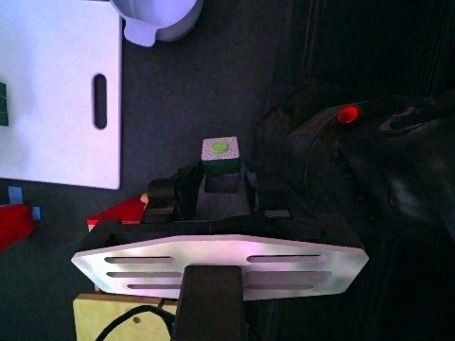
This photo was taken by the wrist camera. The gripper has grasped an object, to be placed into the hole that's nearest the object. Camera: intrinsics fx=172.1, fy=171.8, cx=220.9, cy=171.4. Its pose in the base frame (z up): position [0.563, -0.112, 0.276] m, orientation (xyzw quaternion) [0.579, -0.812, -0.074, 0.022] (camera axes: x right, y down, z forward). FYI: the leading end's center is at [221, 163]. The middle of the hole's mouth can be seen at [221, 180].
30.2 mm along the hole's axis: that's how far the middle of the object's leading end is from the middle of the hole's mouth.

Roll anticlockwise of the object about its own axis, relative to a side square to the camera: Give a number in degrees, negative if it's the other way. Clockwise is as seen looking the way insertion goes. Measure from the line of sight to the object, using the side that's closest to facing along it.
-3

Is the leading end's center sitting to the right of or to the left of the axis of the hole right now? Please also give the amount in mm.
right, 1 mm

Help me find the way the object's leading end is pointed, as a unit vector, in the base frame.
[-0.79, 0.22, -0.57]

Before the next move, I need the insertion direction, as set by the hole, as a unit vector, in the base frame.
[-0.78, 0.27, -0.57]

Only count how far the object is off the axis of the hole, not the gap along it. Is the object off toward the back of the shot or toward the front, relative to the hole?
Toward the front

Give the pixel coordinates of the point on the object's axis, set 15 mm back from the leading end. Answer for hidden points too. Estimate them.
[220, 152]

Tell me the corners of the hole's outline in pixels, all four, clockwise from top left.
[207, 168], [237, 168], [239, 193], [203, 192]

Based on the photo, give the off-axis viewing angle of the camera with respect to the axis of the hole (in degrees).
45°

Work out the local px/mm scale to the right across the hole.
0.8

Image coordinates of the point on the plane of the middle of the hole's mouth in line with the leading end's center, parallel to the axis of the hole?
[222, 181]

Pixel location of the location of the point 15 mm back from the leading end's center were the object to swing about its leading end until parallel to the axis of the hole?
[221, 152]
